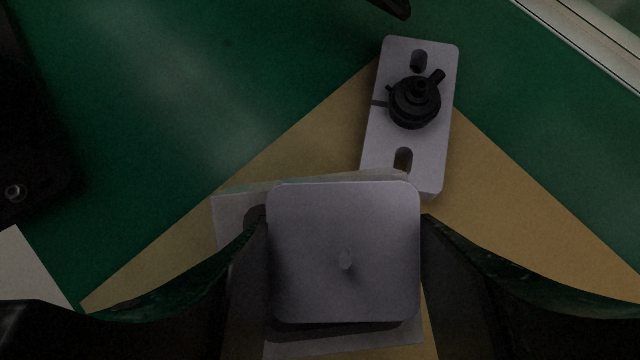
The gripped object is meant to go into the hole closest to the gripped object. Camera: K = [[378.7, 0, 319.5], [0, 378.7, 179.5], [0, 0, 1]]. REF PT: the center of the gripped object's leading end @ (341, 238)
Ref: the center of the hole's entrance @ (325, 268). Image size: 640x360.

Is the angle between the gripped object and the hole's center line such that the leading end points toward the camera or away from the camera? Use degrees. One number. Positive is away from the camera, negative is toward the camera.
0
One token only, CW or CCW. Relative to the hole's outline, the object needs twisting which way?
CCW
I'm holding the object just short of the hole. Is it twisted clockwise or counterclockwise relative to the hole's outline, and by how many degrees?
Clockwise, 5 degrees.
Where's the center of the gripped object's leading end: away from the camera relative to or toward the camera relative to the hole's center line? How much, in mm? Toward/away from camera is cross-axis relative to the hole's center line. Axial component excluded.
13.2 mm toward
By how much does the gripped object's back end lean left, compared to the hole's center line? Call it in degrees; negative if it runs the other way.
1
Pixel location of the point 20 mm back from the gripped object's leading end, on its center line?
(343, 252)
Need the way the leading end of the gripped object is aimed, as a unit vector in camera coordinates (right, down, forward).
[0.02, -0.10, 0.99]
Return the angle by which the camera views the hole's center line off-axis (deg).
18
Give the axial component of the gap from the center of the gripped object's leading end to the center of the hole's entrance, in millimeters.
4.7
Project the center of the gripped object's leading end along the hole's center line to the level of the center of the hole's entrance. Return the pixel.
(340, 235)
